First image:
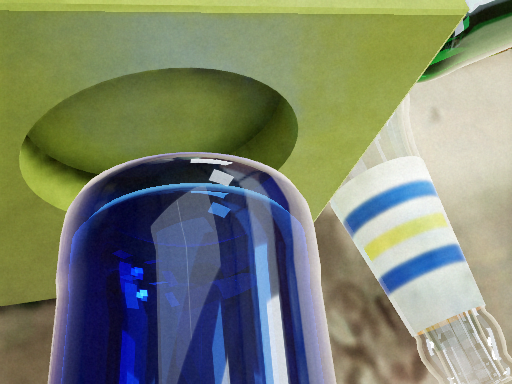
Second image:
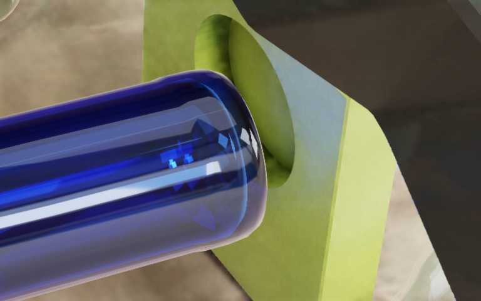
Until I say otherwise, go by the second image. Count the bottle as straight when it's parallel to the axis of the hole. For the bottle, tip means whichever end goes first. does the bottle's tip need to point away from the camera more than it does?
yes
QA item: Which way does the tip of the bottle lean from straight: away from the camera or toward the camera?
The tip leans 5° toward the camera.
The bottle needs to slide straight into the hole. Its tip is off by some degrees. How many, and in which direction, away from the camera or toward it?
5 degrees, toward the camera.
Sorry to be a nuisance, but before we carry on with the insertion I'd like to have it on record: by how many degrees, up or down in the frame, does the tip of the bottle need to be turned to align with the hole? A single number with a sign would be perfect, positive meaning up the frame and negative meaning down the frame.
+7°
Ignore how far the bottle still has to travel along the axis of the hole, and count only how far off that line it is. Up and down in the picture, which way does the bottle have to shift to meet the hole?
Up
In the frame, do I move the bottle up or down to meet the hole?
up
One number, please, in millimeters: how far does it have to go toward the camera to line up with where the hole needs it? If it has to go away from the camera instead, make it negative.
+7.1 mm
